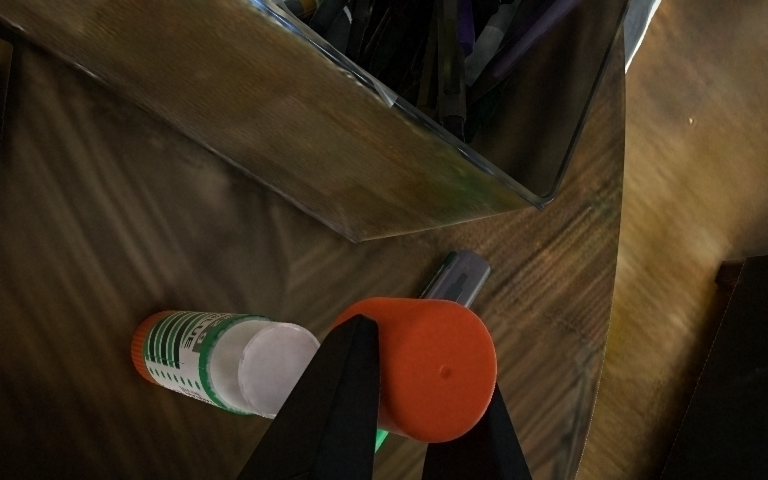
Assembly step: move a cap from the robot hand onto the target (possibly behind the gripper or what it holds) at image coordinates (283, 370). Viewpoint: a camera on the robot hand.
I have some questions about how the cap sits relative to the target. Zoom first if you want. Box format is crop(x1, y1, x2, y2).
crop(240, 190, 530, 480)
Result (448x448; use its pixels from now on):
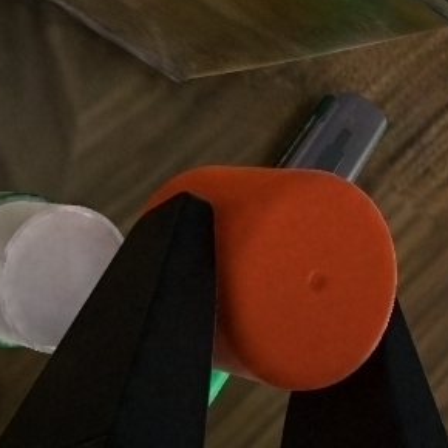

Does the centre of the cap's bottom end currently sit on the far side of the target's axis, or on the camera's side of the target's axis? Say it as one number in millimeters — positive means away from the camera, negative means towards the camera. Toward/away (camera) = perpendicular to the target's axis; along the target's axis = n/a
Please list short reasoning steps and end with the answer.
Leading end at (212, 263), target at (67, 279)
Gap along the axis ≈ 34.5 mm
Pushed straight on, it lands at (98, 247)
Its miss has a component of 24.5 px away from the camera
Scale that way ≈ 5.81 px/mm
Offset = 24.5 / 5.81 = 4.2 mm
Answer: 4.2

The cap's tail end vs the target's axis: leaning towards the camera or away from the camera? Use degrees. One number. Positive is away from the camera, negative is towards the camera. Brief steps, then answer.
Leading end at (212, 263)
20 mm back along its center line: (300, 278)
If it were straight, that would be at (301, 276)
The difference has a component of 0.1 px towards the camera
At about 6.91 px/mm, that's 0.1 / 6.91 = 0.0 mm
Its tail end leans asin(0.0 / 20) = 0° that way
Answer: 0
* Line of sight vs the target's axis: 25°
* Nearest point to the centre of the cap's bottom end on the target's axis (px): (177, 302)
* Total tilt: 1°
